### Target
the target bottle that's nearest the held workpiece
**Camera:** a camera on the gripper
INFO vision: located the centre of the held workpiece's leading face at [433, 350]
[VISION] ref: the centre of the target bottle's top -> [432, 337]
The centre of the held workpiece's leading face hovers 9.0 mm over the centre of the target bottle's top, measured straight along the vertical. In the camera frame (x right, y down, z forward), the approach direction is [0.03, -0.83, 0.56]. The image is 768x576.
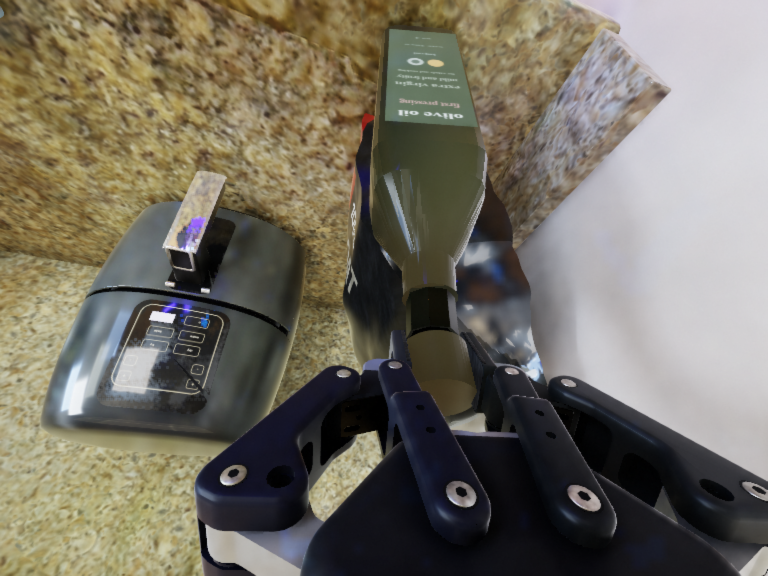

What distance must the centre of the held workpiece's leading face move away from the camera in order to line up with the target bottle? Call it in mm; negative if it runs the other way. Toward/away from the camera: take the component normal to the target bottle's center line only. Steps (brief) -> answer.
Leading end at [433, 350], target bottle at [432, 337]
Gap along the axis ≈ 9.0 mm
Pushed straight on, it lands at [432, 333]
Its miss has a component of 3.5 px closer to the camera
Scale that way ≈ 0.87 px/mm
Offset = 3.5 / 0.87 = 4.0 mm
So: 4.0

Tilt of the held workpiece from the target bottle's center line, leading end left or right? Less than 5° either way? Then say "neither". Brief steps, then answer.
Leading end at [433, 350]
20 mm back along its center line: [438, 387]
If it were straight, that would be at [435, 392]
The difference has a component of 2.6 px right
At about 2.27 px/mm, that's 2.6 / 2.27 = 1.1 mm
Its rear end leans asin(1.1 / 20) = 3° that way, so its leading end points left
So: neither

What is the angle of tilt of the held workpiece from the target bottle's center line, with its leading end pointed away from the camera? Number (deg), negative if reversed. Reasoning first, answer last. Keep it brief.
Leading end at [433, 350]
20 mm back along its center line: [438, 387]
If it were straight, that would be at [435, 392]
The difference has a component of 3.0 px closer to the camera
At about 0.68 px/mm, that's 3.0 / 0.68 = 4.4 mm
Its rear end leans asin(4.4 / 20) = 13° that way, so its leading end points farther from the camera
So: 13
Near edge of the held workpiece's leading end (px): [431, 329]
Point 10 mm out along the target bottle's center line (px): [433, 355]
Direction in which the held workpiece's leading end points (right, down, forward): [0.00, -0.68, 0.73]
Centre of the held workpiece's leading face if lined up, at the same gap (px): [433, 353]
